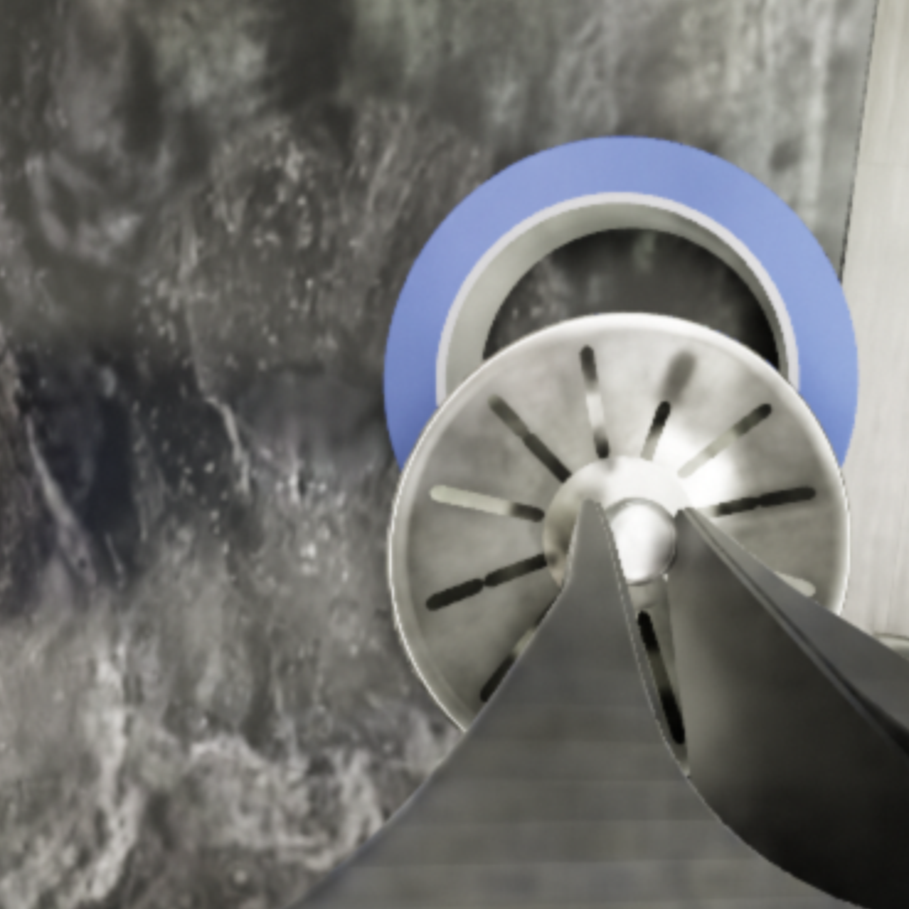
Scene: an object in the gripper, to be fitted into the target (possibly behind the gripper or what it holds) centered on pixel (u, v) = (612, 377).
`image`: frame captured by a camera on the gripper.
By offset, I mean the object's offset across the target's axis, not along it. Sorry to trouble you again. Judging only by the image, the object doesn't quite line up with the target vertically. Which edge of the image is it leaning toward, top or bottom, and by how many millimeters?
Bottom, 31.0 mm
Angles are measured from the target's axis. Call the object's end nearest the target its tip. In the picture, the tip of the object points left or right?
left
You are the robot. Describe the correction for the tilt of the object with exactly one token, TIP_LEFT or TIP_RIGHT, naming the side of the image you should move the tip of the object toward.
TIP_RIGHT
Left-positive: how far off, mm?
-4.2 mm
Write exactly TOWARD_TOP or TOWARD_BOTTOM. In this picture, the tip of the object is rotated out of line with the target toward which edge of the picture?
TOWARD_BOTTOM
